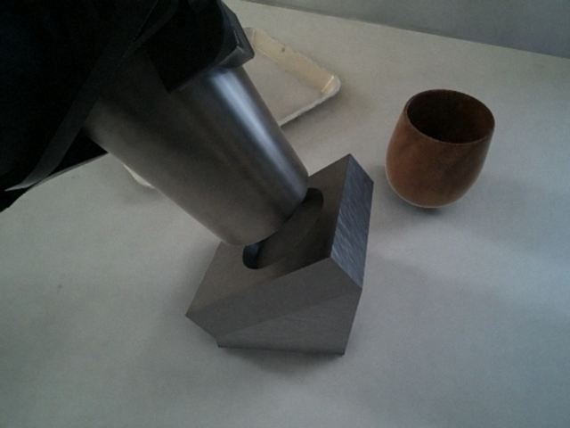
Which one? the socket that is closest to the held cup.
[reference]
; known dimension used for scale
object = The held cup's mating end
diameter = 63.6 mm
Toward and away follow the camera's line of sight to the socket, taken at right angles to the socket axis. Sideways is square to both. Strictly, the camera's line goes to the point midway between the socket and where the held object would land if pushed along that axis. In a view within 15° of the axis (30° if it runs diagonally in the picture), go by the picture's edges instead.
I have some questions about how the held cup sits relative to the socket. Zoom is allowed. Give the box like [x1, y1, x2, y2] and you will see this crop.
[0, 10, 330, 340]
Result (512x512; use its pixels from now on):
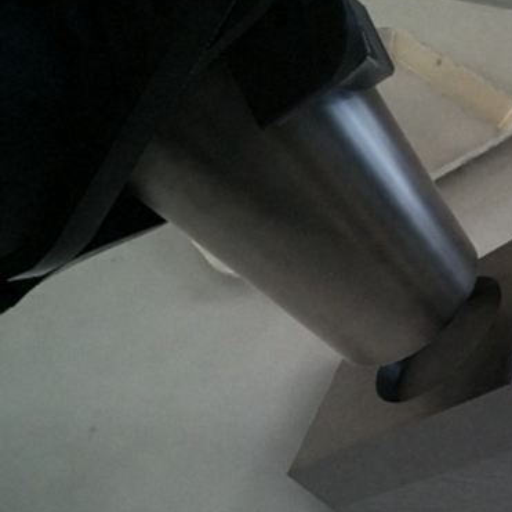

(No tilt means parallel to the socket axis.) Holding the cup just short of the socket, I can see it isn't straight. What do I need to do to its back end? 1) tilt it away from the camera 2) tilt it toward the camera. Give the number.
1

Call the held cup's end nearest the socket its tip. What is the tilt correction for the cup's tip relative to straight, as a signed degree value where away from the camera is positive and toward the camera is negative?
-10°

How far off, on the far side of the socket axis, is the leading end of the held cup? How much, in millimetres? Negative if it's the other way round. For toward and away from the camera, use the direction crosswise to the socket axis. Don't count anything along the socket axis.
-9

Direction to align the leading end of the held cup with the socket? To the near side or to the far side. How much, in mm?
Far side, 9 mm
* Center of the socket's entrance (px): [436, 336]
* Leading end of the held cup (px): [408, 301]
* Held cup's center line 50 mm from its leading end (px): [319, 201]
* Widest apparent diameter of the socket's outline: 165 px
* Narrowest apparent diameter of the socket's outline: 67 px
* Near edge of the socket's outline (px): [462, 363]
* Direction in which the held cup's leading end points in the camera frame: [0.55, 0.63, 0.55]
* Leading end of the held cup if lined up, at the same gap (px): [399, 299]
